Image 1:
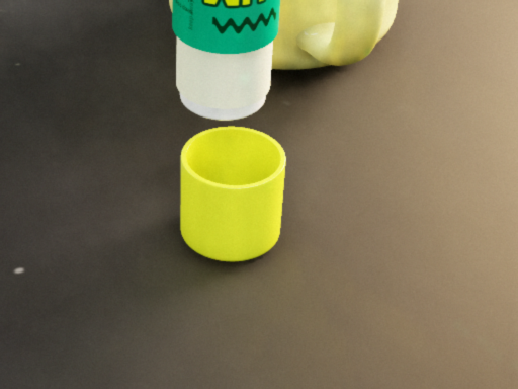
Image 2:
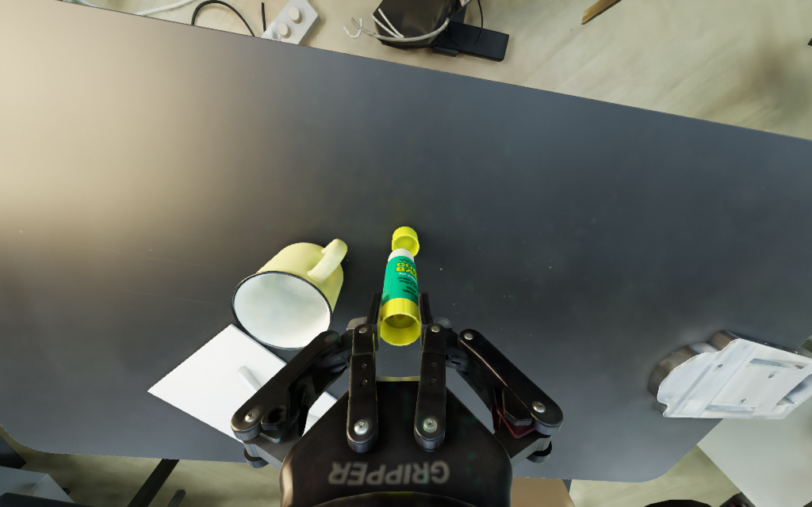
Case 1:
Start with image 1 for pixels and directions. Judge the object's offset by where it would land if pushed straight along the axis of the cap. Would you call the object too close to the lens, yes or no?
No
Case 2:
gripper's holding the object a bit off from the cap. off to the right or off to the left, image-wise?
to the left
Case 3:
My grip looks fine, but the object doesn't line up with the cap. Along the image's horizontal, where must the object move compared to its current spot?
To the right of it.
